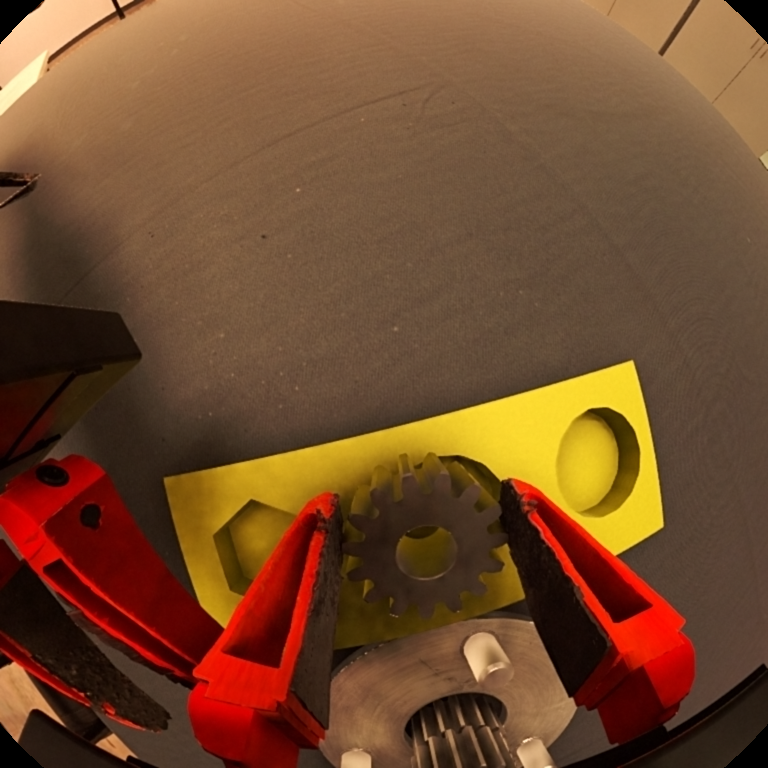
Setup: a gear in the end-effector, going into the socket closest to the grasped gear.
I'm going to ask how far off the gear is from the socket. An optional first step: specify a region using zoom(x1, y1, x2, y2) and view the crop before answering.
zoom(230, 320, 560, 650)
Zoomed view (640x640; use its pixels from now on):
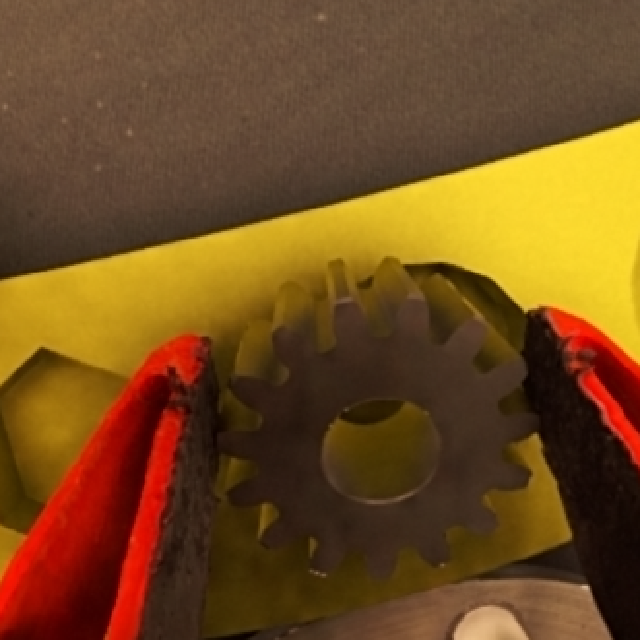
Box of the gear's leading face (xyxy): [233, 256, 492, 494]
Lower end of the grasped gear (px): (365, 382)
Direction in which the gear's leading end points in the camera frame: [0.01, 0.01, 1.00]
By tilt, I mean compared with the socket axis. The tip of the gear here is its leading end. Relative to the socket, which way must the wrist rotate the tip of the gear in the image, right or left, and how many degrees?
Left, 2 degrees
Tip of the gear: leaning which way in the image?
Right
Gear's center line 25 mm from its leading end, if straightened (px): (390, 424)
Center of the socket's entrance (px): (424, 384)
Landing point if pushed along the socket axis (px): (361, 374)
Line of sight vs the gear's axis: 22°
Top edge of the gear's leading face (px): (367, 254)
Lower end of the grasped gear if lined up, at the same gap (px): (432, 392)
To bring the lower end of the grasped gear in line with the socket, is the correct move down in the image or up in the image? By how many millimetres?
Down, 2.3 mm
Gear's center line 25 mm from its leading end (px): (381, 450)
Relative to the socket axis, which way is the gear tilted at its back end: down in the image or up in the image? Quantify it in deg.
Down, 8°
